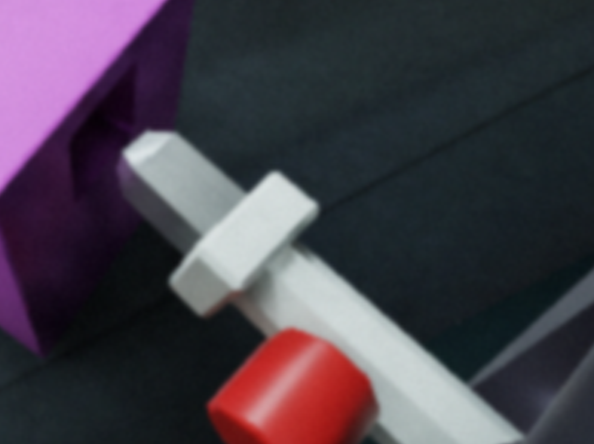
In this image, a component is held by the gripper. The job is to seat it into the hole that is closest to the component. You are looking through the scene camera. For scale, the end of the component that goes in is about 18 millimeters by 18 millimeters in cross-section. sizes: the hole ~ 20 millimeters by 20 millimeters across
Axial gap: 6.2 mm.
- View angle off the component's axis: 76.1°
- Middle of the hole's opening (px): (104, 134)

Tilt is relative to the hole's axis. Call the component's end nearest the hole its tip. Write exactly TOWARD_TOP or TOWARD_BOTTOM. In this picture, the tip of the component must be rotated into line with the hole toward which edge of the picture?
TOWARD_BOTTOM

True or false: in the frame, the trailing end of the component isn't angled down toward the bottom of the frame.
False

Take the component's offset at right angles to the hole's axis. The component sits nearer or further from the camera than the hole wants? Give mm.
Nearer, 2.7 mm.

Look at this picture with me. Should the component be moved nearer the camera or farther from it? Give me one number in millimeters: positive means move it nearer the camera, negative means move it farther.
-2.7 mm
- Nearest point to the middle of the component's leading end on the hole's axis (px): (136, 150)
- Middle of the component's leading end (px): (131, 149)

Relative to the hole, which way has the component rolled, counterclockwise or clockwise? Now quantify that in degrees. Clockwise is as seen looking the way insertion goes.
Counterclockwise, 0.5°
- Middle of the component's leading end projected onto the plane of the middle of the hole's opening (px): (99, 133)
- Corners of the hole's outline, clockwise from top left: (137, 57), (133, 130), (74, 205), (68, 140)
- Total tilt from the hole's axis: 15.2°
